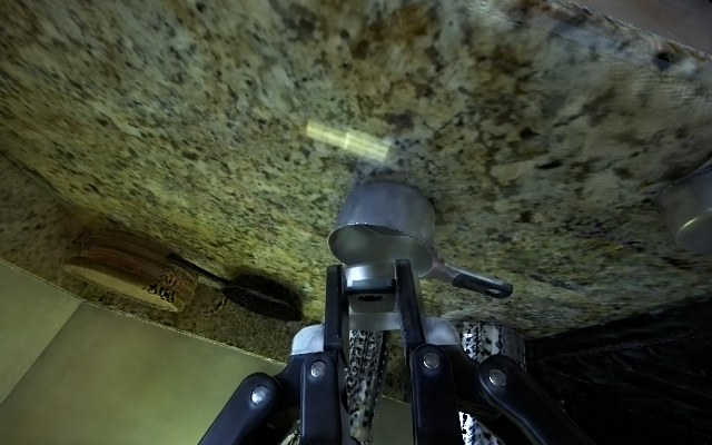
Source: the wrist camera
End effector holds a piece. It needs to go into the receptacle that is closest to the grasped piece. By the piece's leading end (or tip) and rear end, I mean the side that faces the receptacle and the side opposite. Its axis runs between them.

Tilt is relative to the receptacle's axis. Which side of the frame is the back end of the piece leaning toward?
Right
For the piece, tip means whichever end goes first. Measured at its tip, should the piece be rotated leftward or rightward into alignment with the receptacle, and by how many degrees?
Rightward, 16°
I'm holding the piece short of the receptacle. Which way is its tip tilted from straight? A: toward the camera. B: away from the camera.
A
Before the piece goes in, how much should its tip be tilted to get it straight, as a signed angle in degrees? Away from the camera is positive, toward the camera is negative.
+5°
